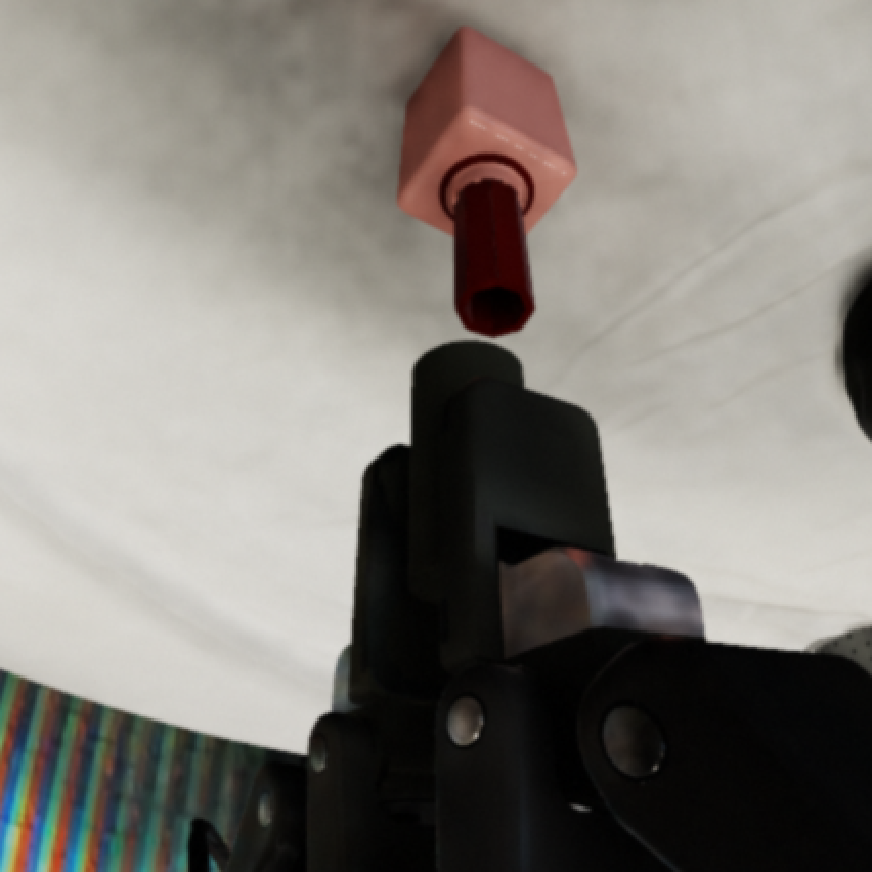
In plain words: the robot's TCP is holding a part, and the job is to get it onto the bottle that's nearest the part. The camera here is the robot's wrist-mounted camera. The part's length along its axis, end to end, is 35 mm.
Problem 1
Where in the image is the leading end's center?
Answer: (467, 374)

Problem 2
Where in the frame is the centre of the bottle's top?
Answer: (495, 309)

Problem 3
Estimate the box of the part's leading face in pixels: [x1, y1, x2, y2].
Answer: [412, 339, 522, 405]

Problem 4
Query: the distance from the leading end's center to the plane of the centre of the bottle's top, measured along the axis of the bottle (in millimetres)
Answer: 10 mm

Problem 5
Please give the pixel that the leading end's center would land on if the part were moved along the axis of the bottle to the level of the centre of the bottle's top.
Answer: (466, 328)

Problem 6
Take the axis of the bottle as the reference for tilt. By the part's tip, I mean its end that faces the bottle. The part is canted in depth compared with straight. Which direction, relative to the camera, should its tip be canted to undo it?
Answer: Away from the camera

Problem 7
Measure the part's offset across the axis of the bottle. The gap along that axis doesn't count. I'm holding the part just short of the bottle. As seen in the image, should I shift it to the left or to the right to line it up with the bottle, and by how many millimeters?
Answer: To the right, 5 mm

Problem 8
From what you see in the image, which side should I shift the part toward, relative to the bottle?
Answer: The right

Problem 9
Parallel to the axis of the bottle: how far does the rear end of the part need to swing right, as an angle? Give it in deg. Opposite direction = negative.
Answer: 0

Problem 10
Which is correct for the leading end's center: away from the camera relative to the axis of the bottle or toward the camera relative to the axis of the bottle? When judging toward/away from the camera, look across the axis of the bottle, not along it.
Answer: away

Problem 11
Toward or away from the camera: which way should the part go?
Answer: Toward the camera
